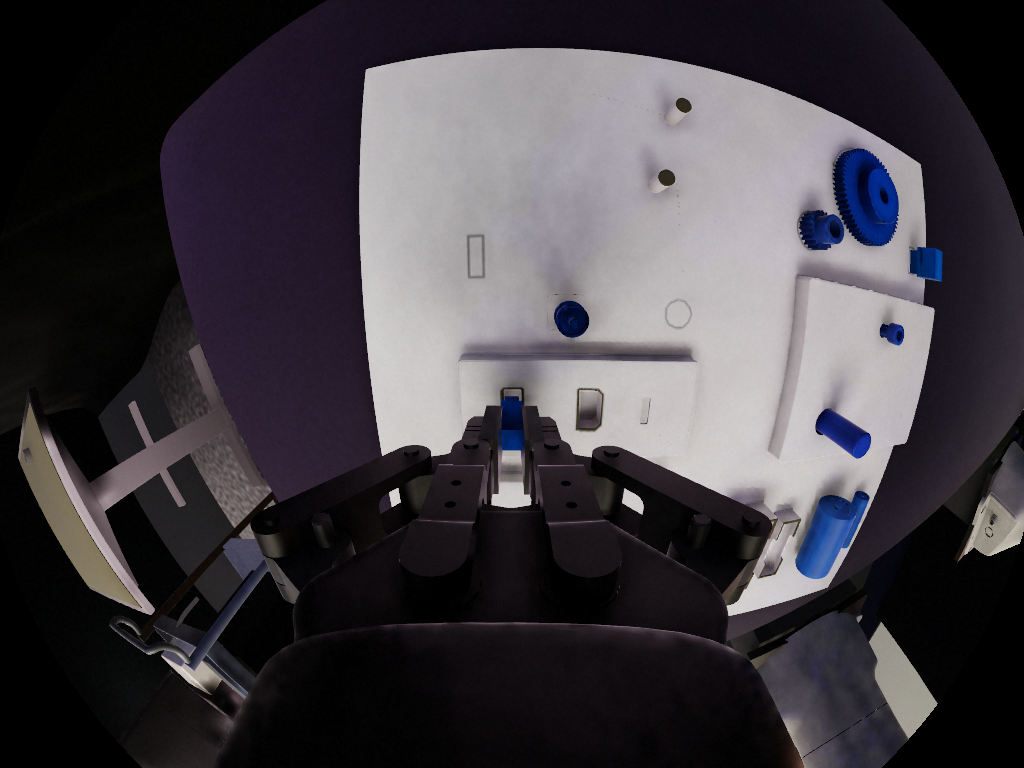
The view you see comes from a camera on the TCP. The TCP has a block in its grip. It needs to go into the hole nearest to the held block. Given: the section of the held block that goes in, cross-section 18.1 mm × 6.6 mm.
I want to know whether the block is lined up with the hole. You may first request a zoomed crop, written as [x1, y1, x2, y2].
[460, 370, 560, 470]
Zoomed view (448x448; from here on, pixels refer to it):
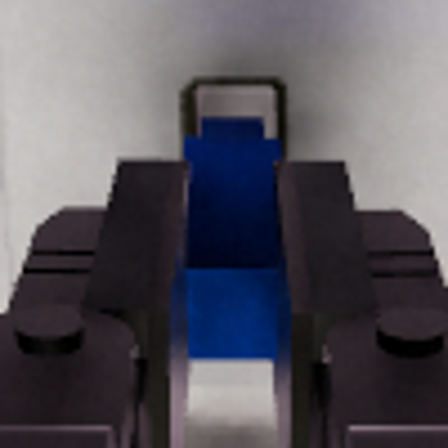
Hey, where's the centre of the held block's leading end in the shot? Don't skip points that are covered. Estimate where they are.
(234, 195)
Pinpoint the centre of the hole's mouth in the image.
(236, 177)
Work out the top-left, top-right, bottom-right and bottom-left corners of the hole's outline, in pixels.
(193, 87), (275, 87), (277, 264), (199, 264)
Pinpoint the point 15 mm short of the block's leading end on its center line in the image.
(236, 260)
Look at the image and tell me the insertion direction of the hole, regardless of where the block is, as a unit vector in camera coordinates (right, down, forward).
[0.06, -0.30, 0.95]
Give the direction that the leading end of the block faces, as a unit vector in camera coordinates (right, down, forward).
[-0.01, -0.34, 0.94]
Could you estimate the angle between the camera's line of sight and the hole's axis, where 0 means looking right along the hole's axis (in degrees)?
22°
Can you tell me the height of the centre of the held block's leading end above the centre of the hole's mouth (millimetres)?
4 mm
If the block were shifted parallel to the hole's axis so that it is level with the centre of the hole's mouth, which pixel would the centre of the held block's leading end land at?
(236, 181)
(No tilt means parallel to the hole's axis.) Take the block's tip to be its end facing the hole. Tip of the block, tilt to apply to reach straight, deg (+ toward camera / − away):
-2°
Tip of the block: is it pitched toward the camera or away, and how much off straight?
Toward, 2°
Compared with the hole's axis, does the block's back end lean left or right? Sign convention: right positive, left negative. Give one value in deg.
4
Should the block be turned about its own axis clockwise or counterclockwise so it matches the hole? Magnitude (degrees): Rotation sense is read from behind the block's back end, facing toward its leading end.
Clockwise, 1°
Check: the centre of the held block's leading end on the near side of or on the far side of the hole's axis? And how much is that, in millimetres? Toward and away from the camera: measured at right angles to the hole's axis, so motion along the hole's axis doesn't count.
0 mm
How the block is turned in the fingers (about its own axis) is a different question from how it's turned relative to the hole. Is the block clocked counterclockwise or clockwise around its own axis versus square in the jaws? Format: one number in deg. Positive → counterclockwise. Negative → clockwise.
2
